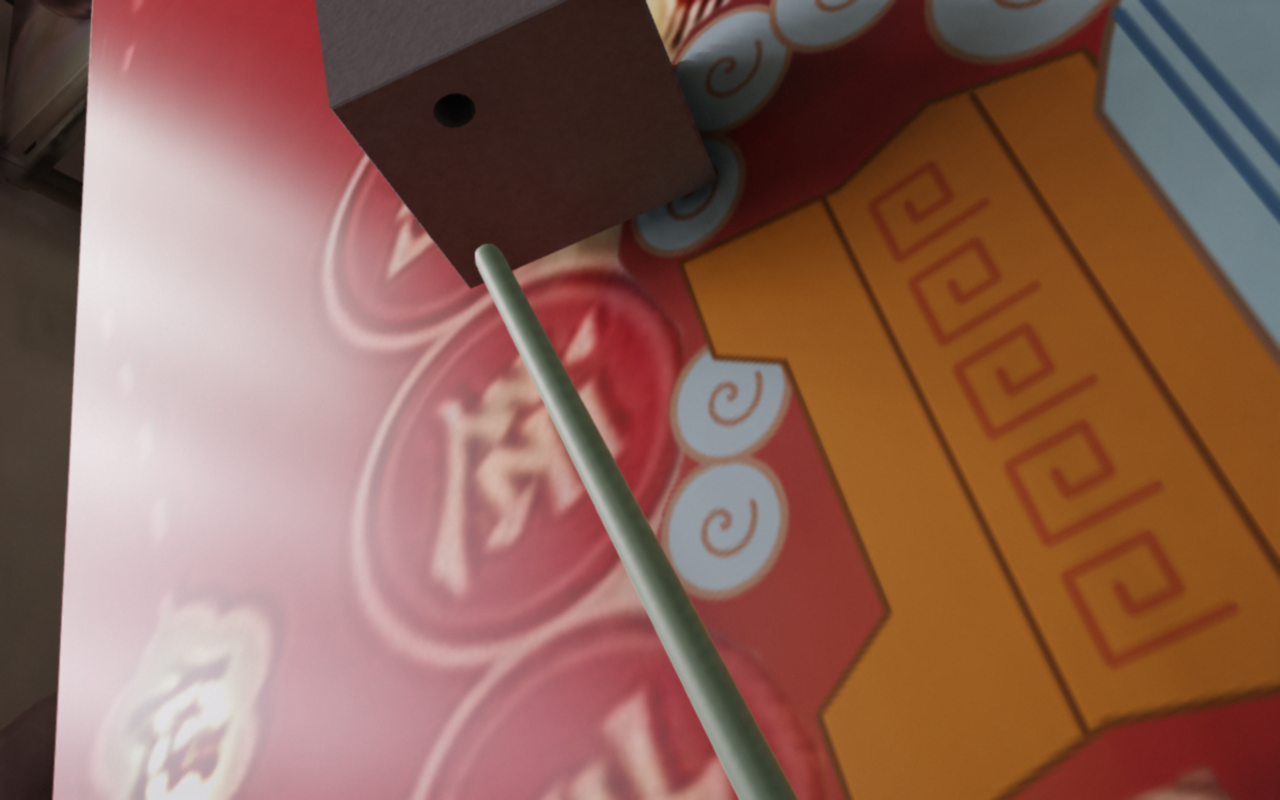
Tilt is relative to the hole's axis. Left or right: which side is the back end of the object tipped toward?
Right
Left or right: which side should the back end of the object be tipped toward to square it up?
Left
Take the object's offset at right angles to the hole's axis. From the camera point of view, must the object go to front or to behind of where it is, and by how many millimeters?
To behind, 4 mm
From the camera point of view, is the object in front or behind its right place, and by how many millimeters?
In front, 4 mm
